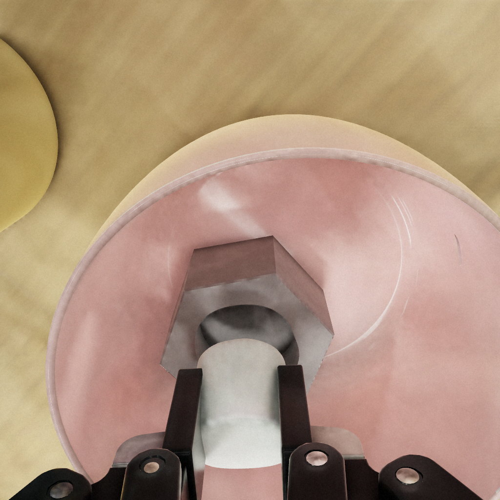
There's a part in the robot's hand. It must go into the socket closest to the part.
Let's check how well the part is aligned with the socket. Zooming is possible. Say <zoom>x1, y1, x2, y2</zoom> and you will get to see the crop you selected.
<zoom>130, 270, 360, 500</zoom>
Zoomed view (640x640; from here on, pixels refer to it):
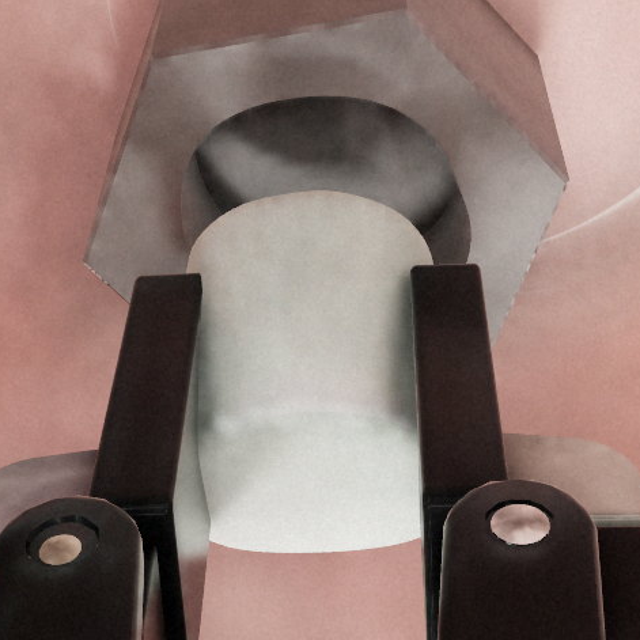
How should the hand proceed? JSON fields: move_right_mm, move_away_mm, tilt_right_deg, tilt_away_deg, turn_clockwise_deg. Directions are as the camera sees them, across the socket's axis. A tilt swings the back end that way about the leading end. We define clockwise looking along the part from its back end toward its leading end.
{"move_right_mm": 0.9, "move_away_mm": 2.4, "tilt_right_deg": -1, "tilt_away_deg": -19, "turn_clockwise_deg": 0}
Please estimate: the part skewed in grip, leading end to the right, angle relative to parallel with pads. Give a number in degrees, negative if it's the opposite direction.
-0.2
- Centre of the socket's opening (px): (322, 224)
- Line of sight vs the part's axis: 52.7°
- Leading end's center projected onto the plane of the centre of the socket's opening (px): (315, 206)
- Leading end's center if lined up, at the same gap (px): (321, 280)
